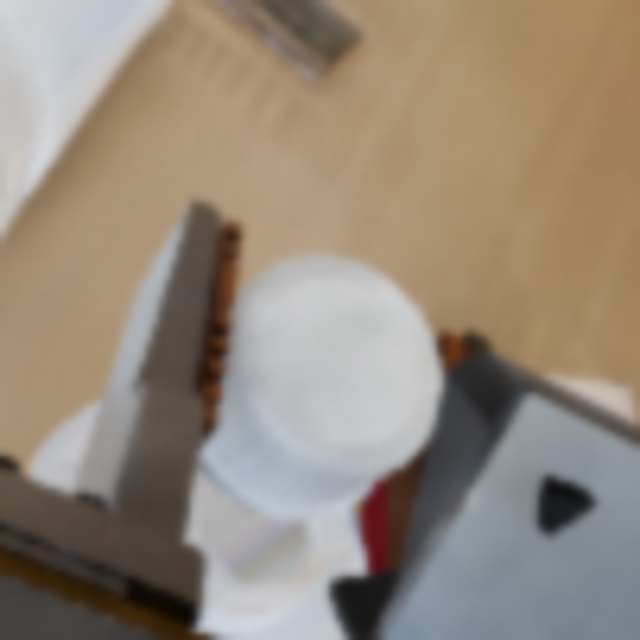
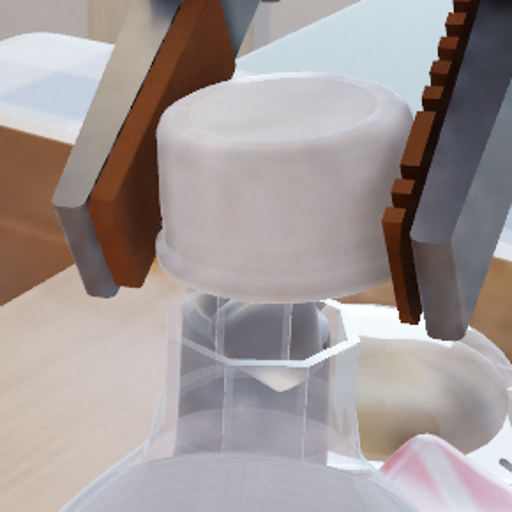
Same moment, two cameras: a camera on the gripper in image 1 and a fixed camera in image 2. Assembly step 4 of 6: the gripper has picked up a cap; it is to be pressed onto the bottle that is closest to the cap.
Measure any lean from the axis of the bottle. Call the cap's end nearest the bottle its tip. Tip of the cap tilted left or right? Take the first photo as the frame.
Left
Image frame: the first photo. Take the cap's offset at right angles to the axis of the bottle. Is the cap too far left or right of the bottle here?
left
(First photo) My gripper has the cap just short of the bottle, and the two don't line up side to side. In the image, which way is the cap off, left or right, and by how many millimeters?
Left, 3.0 mm
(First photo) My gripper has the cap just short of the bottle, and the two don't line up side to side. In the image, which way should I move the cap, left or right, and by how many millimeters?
Right, 3.0 mm
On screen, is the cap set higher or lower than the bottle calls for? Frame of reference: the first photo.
higher
